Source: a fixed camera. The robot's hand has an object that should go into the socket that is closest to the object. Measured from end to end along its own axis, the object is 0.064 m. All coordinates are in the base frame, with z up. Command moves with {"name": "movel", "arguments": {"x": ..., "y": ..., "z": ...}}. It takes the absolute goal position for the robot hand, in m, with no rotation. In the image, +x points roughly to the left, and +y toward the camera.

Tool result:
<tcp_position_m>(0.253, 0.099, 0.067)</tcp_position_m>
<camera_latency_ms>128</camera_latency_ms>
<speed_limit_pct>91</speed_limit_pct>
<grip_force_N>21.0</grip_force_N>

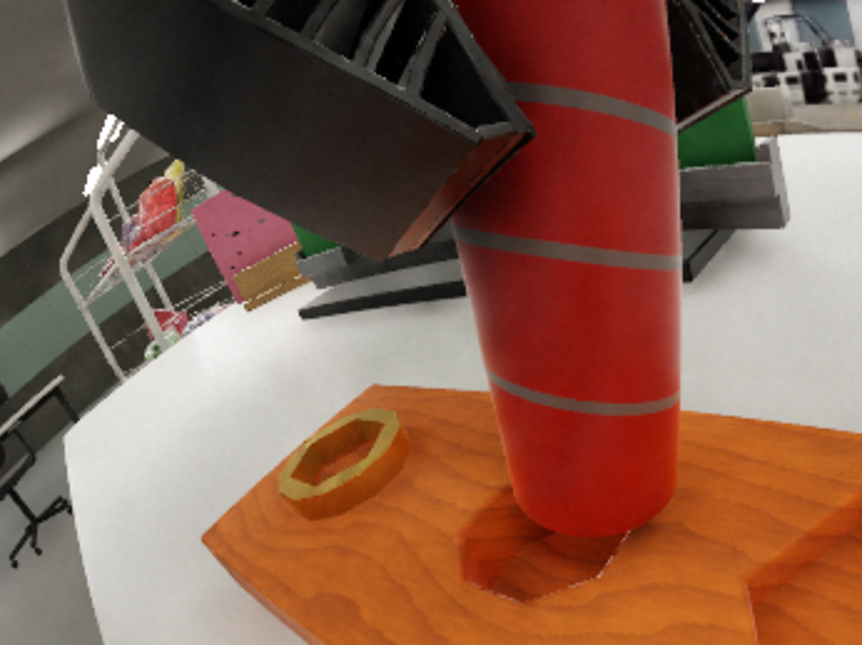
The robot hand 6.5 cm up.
{"name": "movel", "arguments": {"x": 0.253, "y": 0.099, "z": 0.132}}
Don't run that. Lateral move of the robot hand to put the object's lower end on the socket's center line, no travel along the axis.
{"name": "movel", "arguments": {"x": 0.263, "y": 0.100, "z": 0.067}}
